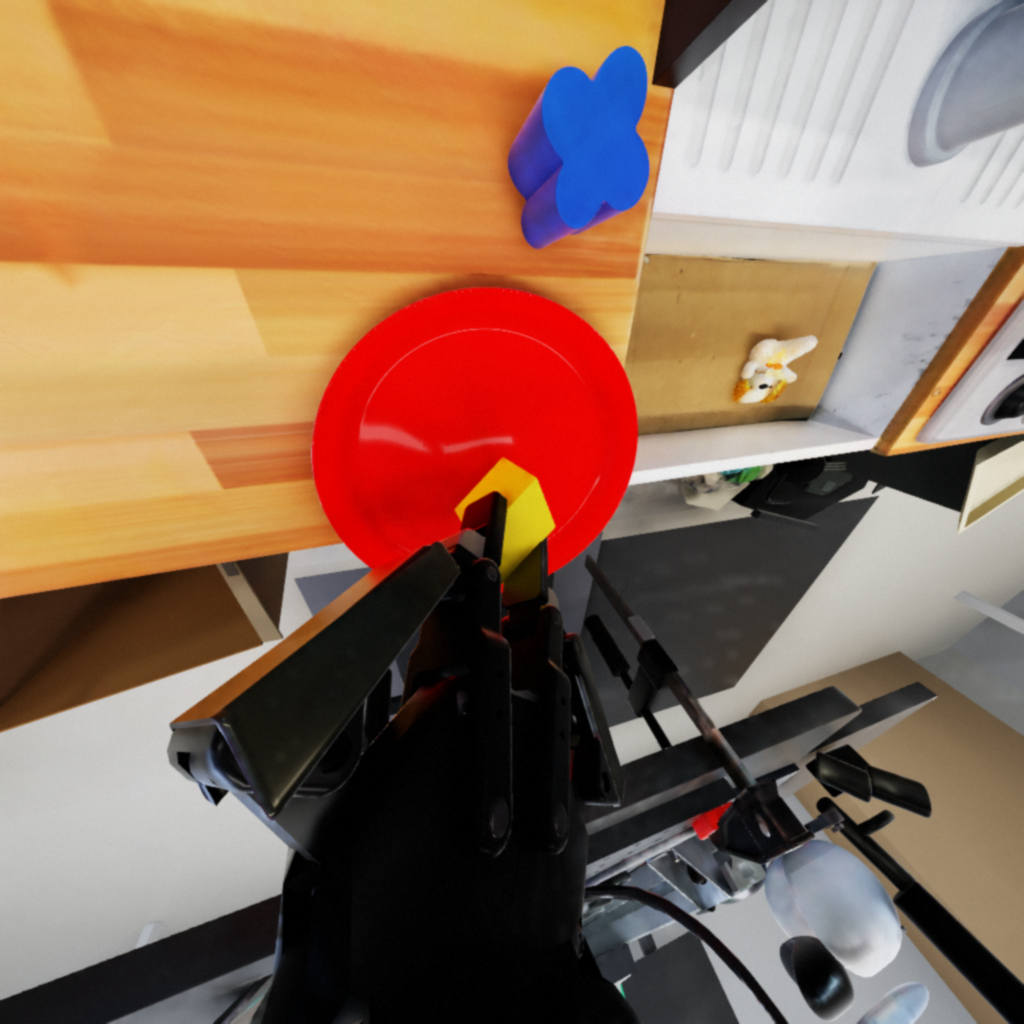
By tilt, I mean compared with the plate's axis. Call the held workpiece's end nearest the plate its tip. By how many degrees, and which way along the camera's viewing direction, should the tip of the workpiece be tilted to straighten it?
5° toward the camera

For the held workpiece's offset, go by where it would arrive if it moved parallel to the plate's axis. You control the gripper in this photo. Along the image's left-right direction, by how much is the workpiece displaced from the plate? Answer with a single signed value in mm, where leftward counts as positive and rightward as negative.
+8.7 mm

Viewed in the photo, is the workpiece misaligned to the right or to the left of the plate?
Left

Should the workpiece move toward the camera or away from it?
toward

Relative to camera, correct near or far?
Near

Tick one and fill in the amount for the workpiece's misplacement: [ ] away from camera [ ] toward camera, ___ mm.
Away from camera, 4.9 mm

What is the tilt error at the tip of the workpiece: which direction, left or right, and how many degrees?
Left, 10°

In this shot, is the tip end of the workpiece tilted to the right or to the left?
It's tilted to the left.
